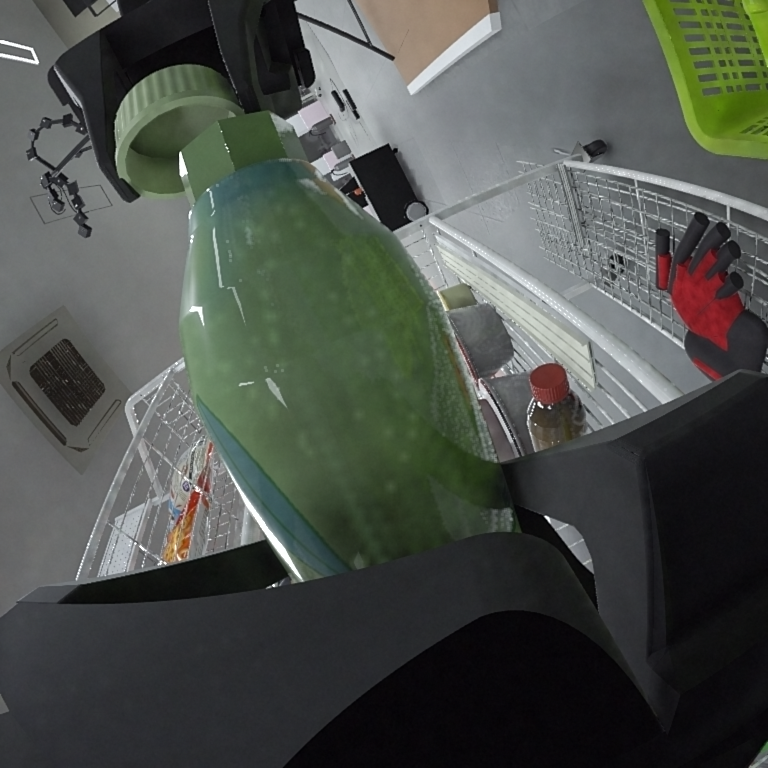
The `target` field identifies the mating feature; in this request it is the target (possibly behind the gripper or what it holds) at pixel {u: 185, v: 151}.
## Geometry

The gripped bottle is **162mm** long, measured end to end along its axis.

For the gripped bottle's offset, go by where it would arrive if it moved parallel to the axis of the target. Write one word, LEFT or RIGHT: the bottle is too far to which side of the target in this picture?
RIGHT
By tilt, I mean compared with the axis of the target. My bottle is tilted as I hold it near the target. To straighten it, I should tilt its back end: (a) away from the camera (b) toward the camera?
b
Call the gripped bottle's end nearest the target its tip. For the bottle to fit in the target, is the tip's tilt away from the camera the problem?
No
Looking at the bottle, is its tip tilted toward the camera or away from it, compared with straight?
toward
